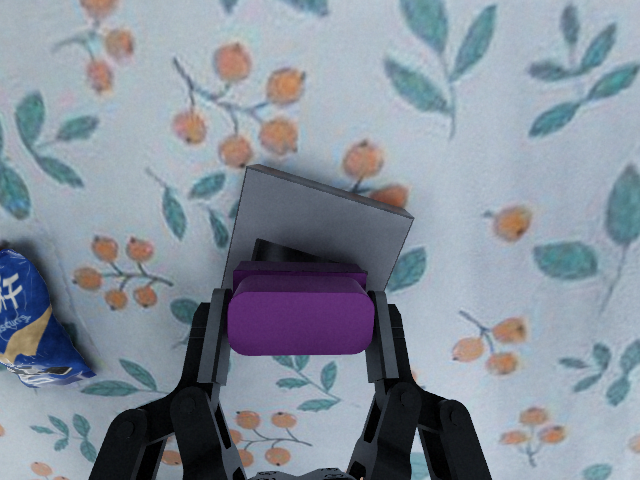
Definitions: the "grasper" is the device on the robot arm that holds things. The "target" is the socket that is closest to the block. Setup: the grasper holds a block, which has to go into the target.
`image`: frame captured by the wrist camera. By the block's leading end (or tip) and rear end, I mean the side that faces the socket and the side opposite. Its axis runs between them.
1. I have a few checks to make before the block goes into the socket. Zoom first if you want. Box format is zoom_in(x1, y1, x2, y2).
zoom_in(170, 100, 420, 350)
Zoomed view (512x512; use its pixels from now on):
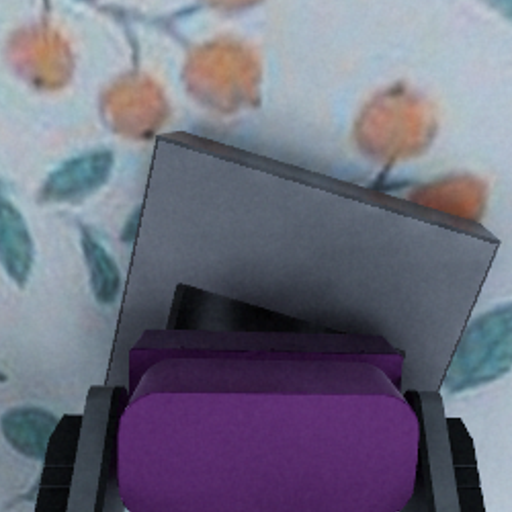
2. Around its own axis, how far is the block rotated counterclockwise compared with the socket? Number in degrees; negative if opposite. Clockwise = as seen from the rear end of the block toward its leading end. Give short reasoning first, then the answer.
Across its leading end, its midline runs from [142, 388] to [380, 391]
Matched to the socket, that would run from [145, 361] to [375, 417]
So it's rolled about 13° counterclockwise
Final answer: +13
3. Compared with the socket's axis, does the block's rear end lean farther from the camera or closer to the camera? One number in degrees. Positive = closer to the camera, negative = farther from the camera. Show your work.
Leading end at [264, 390]
30 mm back along its center line: [269, 436]
If it were straight, that would be at [246, 453]
The difference has a component of 21.2 px closer to the camera
At about 3.96 px/mm, that's 21.2 / 3.96 = 5.4 mm
Its rear end leans asin(5.4 / 30) = 10° that way, so its leading end points farther from the camera
Final answer: +10
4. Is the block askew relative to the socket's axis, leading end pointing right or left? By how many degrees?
left, 7 degrees
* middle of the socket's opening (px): [275, 371]
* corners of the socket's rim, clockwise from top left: [177, 281], [406, 351], [367, 453], [151, 389]
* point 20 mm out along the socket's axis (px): [267, 405]
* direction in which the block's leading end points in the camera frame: [-0.11, -0.16, 0.98]
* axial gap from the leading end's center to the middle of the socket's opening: 10.2 mm
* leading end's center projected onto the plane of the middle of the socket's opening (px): [268, 373]
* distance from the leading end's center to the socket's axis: 2.2 mm
